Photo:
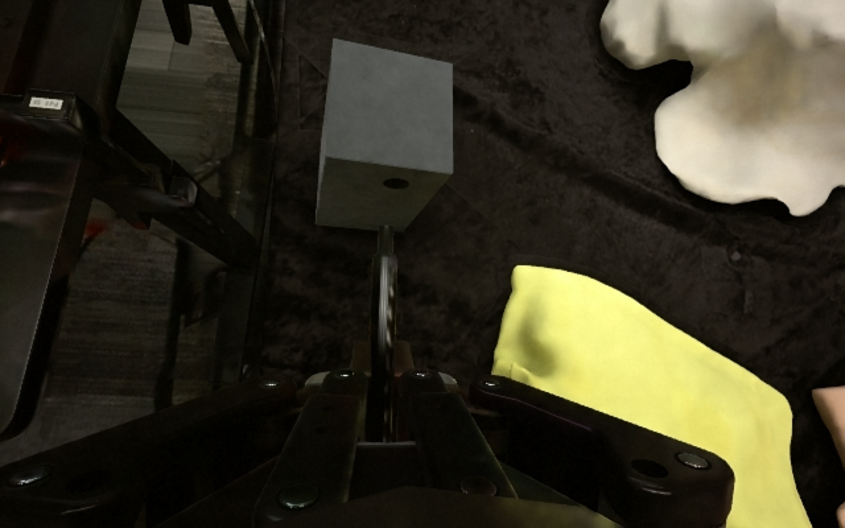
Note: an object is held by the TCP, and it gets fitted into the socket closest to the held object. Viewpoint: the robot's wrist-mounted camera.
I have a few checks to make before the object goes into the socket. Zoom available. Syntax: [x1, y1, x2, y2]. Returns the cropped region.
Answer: [290, 130, 480, 320]
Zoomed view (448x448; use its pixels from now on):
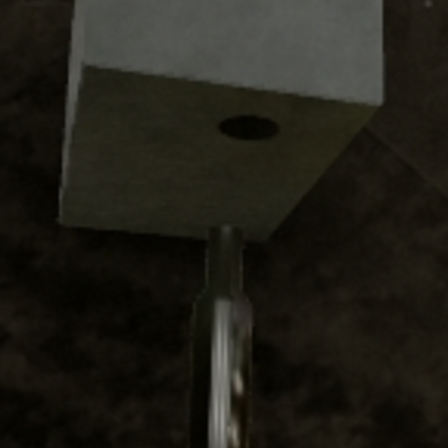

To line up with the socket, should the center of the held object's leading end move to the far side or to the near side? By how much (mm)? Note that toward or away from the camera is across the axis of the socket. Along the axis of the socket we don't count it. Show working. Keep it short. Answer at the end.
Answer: Leading end at (225, 230), socket at (249, 128)
Gap along the axis ≈ 19.4 mm
Pushed straight in, it lands at (229, 123)
Its miss has a component of 4.4 px to the near side
Scale that way ≈ 2.34 px/mm
Offset = 4.4 / 2.34 = 1.9 mm
Final answer: Far side, 1.9 mm

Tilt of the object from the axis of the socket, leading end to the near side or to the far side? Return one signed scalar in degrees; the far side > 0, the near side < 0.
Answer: -4
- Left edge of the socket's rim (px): (218, 127)
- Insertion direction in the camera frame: [0.01, -0.98, 0.22]
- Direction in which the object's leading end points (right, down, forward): [0.02, -0.99, 0.15]
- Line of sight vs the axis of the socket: 67 degrees
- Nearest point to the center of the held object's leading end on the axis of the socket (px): (246, 234)
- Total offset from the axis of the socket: 4.0 mm
